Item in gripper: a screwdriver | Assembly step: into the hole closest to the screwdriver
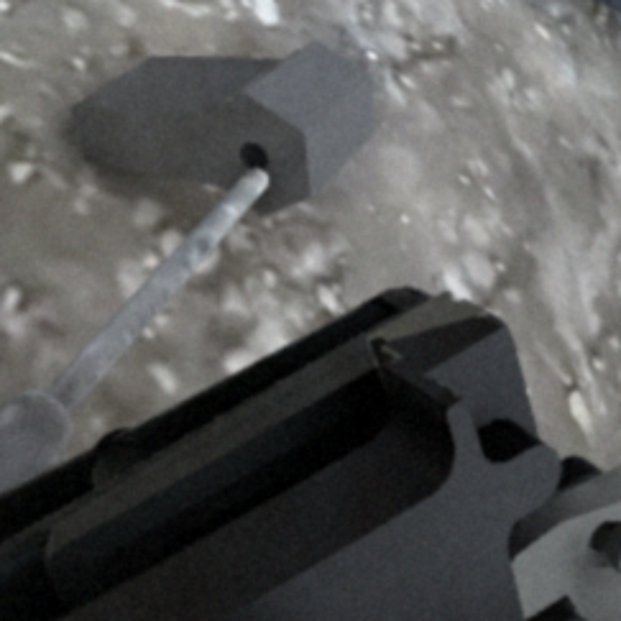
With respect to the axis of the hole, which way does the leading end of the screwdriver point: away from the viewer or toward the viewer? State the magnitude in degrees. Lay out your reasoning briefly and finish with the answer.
If it were straight, the screwdriver would be seen about 40° from end-on
It's seen about 33° from end-on
Its rear end leans 40 - 33 = 7° toward the viewer, so its leading end points away from the viewer
Final answer: Away, 7°
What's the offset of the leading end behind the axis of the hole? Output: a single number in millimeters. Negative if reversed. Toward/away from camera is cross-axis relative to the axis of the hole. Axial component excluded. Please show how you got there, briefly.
Leading end at (257, 178), hole at (254, 156)
Gap along the axis ≈ 4.3 mm
Pushed straight in, it lands at (263, 173)
Its miss has a component of 4.7 px away from the viewer
Scale that way ≈ 2.18 px/mm
Offset = 4.7 / 2.18 = 2.2 mm
Final answer: 2.2
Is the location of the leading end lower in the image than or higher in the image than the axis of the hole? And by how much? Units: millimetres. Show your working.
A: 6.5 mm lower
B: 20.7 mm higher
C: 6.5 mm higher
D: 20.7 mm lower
Leading end at (257, 178), hole at (254, 156)
Gap along the axis ≈ 4.3 mm
Pushed straight in, it lands at (263, 173)
Its miss has a component of 18.9 px toward the bottom of the picture
Scale that way ≈ 2.92 px/mm
Offset = 18.9 / 2.92 = 6.5 mm
Final answer: A
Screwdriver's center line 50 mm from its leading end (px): (196, 244)
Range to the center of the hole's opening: 31.5 cm
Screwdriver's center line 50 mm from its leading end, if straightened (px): (179, 249)
